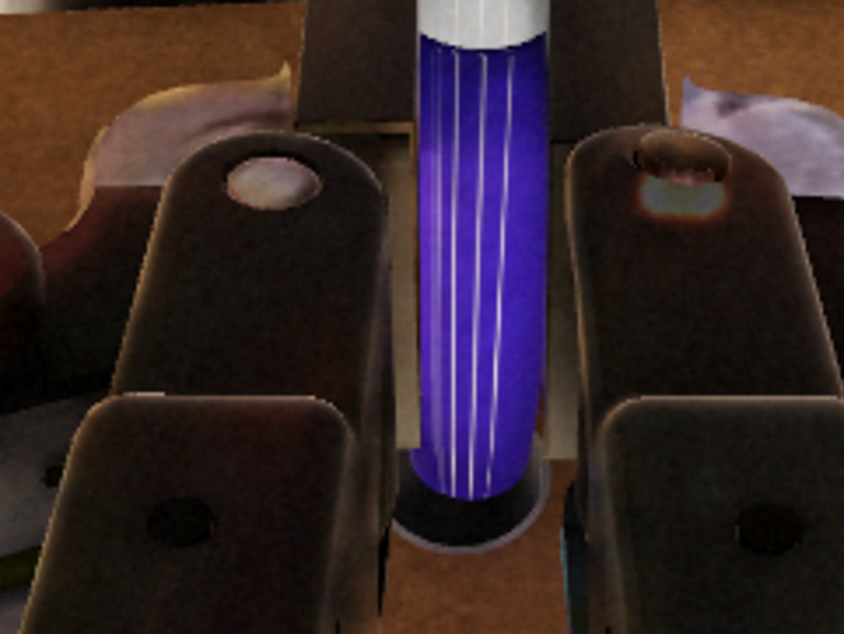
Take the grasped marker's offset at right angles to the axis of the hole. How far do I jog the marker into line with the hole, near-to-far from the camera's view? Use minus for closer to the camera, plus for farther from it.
-1 mm
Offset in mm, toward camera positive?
-1 mm
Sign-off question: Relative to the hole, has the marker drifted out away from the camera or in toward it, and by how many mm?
Out away from the camera, 1 mm
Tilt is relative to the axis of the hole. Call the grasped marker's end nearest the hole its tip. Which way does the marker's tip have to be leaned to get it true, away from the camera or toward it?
Away
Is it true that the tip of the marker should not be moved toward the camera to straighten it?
Yes
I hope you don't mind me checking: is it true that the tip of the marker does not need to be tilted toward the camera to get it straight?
Yes
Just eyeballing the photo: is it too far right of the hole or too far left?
It's too far right.
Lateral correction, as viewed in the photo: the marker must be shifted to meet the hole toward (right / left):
Left
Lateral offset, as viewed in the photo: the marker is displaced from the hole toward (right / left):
Right
